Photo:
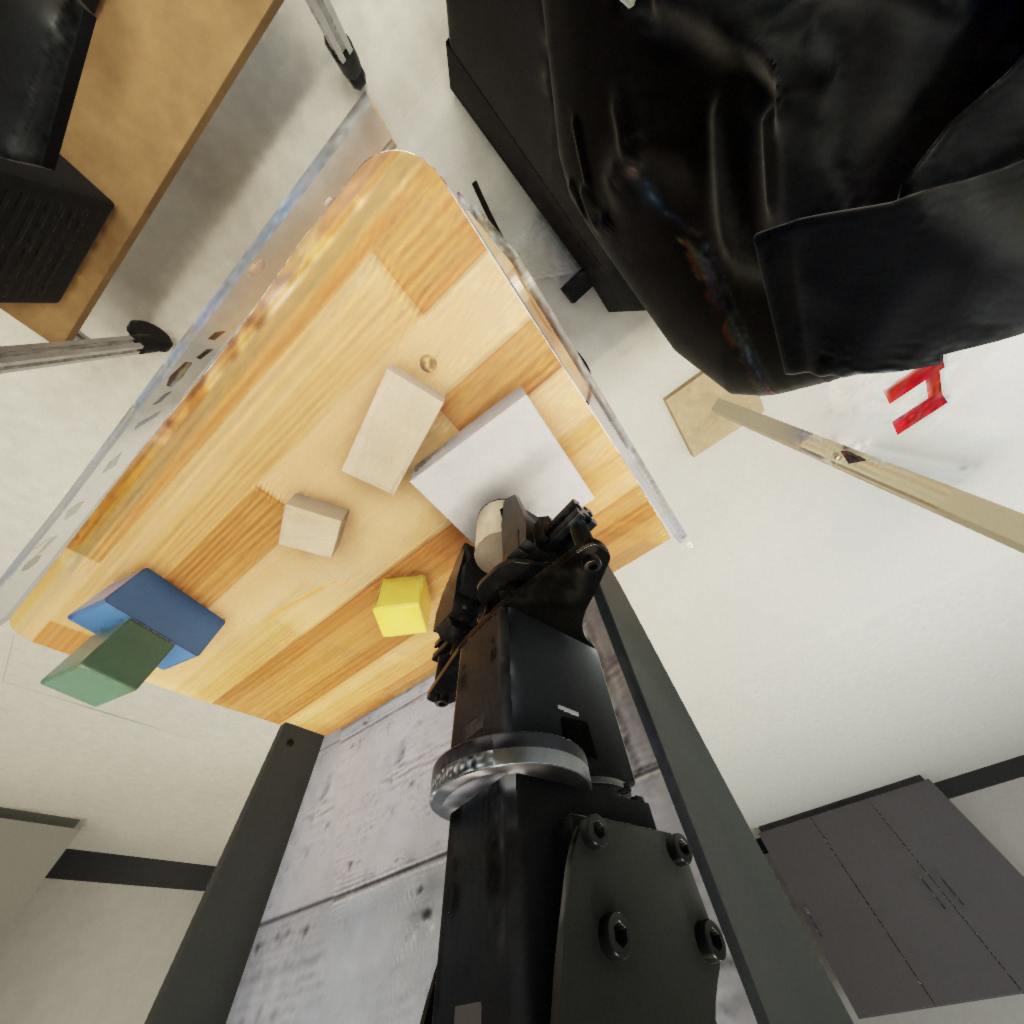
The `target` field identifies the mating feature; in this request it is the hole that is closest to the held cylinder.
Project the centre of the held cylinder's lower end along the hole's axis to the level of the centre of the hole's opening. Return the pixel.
(502, 516)
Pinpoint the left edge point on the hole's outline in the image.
(477, 524)
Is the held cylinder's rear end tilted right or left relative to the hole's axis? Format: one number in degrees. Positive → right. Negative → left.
-3
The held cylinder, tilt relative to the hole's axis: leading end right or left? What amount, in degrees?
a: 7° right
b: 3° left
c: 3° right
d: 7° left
c
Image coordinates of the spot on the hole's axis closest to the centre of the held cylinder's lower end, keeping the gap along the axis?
(503, 526)
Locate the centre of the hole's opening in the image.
(502, 521)
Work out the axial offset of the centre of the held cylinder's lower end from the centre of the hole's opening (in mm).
5.6
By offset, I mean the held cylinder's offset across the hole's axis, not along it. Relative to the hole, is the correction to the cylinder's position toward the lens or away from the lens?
Away from the lens
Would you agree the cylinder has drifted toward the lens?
Yes
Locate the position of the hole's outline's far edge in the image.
(505, 541)
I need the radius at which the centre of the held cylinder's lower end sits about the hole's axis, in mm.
3.1
